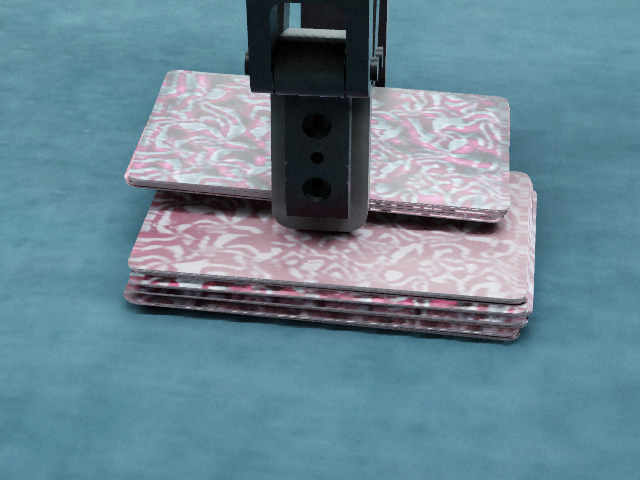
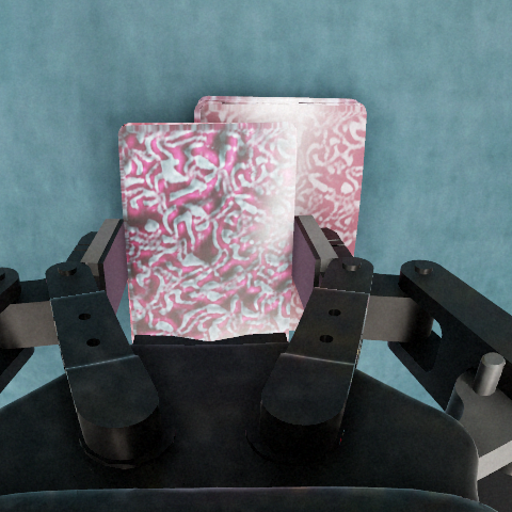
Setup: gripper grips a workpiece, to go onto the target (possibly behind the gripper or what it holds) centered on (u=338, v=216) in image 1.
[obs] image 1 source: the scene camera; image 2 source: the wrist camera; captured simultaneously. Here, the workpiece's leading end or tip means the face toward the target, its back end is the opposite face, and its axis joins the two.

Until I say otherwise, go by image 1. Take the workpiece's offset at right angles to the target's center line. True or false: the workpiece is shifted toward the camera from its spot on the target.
False
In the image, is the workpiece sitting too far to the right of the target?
No
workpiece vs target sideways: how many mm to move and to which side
3.7 mm, right
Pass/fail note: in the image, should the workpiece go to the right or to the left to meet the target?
To the right
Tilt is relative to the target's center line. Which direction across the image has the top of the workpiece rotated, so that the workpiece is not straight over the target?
Right
